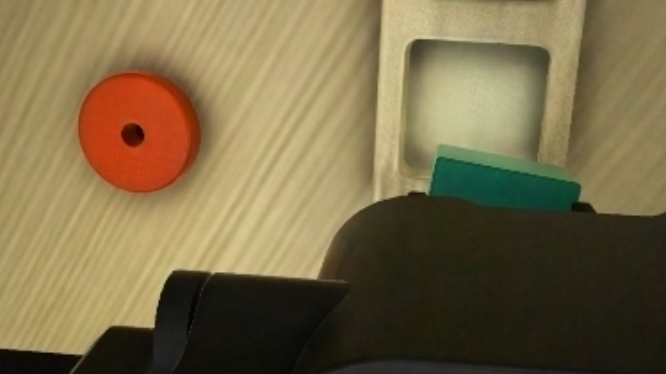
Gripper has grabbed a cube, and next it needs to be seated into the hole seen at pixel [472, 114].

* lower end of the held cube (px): (488, 214)
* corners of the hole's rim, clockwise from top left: (405, 37), (553, 46), (536, 189), (396, 176)
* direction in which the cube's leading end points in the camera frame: [0.08, -0.23, 0.97]

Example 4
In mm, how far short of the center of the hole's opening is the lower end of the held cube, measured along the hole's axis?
Unclear when looking along the axis: about 1 to 25 mm. A look from the side would help.
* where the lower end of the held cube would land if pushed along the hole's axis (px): (491, 195)

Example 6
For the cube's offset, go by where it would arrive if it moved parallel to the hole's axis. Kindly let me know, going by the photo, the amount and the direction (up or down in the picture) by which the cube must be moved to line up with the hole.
Up, 22.9 mm

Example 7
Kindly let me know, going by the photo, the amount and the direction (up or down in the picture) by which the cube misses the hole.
Down, 22.9 mm

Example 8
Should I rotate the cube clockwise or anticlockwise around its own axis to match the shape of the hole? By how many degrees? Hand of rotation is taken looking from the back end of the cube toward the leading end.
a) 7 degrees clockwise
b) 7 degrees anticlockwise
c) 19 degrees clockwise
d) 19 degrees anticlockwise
b

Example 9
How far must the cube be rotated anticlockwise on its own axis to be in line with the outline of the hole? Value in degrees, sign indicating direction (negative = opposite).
7
